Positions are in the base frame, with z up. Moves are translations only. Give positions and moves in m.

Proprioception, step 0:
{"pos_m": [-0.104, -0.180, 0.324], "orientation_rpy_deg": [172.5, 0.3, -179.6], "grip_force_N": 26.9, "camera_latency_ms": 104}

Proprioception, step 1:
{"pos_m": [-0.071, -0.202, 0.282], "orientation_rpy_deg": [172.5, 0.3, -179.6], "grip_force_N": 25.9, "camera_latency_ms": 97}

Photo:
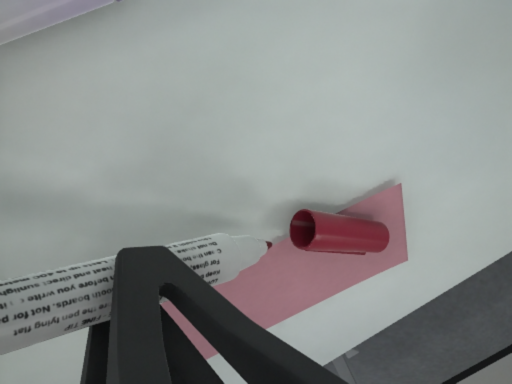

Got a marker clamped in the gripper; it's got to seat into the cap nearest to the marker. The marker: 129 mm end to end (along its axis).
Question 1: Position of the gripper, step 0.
[-0.104, -0.180, 0.324]

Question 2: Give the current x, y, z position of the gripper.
[-0.071, -0.202, 0.282]

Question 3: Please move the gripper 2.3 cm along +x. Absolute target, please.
[-0.048, -0.202, 0.282]
